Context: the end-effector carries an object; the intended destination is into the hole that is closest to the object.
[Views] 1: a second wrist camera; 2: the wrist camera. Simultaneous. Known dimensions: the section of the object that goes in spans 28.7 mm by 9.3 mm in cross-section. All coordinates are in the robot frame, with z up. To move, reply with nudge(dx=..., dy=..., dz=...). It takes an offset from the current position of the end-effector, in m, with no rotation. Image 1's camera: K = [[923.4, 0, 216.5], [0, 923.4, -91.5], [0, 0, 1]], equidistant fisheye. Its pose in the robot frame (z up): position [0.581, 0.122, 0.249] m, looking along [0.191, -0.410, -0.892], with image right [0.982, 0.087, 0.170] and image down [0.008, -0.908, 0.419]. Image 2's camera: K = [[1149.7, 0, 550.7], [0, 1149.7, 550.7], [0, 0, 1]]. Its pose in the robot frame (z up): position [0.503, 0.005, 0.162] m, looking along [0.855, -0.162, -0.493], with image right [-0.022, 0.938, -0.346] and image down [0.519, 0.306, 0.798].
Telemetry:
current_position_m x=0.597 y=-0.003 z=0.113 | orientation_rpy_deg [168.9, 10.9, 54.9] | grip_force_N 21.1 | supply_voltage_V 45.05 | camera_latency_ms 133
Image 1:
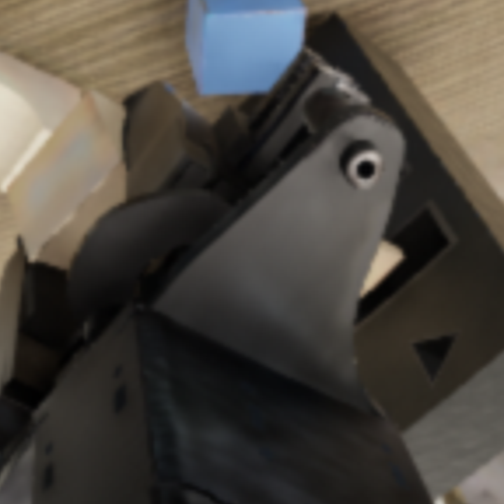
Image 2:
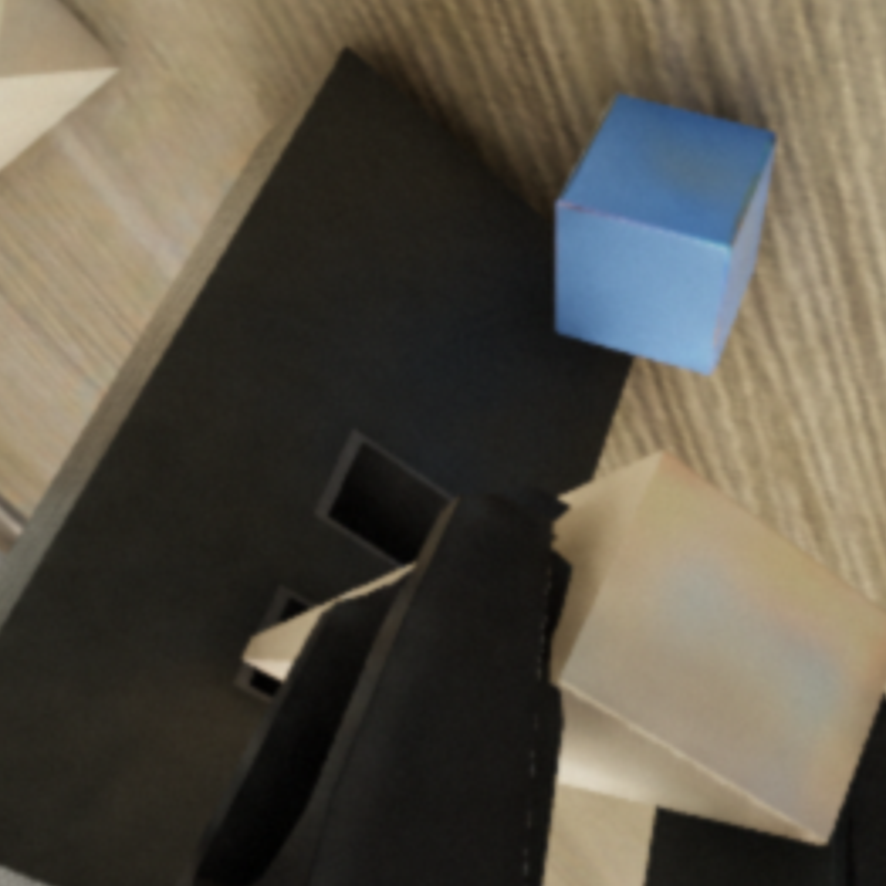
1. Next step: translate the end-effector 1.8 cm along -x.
nudge(dx=-0.018, dy=0.000, dz=0.000)
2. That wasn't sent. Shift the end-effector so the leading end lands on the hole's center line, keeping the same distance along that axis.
nudge(dx=0.004, dy=0.005, dz=-0.005)
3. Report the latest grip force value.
21.1 N
